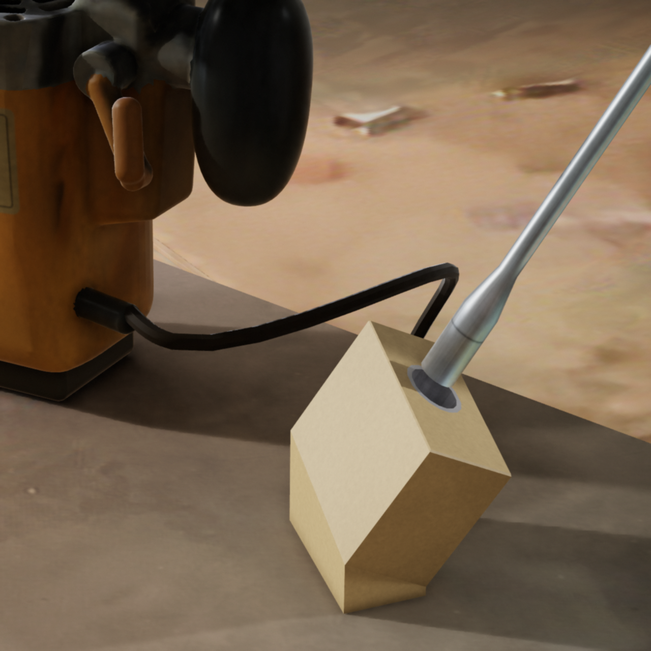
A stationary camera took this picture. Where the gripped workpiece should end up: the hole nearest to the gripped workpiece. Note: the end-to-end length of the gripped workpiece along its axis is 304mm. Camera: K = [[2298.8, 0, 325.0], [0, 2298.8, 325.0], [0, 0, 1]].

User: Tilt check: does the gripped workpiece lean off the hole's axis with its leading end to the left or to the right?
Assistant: Right
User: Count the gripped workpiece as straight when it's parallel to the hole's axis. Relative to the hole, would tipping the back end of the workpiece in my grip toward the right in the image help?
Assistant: Yes
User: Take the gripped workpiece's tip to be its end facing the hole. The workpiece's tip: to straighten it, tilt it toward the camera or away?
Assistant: Away, by 3°.
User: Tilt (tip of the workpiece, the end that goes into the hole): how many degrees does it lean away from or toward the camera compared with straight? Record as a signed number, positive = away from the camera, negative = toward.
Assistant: -3°
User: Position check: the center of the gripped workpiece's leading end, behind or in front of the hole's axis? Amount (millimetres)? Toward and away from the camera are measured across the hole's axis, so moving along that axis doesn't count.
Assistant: Behind, 0.6 mm
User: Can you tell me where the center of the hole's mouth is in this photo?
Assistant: (434, 388)
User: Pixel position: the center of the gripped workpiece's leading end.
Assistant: (437, 374)
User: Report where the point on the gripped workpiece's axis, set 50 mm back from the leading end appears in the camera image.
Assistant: (510, 264)
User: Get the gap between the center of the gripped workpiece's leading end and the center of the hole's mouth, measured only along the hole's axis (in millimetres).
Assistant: 4.9 mm
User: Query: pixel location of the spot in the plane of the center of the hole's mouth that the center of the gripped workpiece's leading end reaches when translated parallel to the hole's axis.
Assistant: (429, 384)
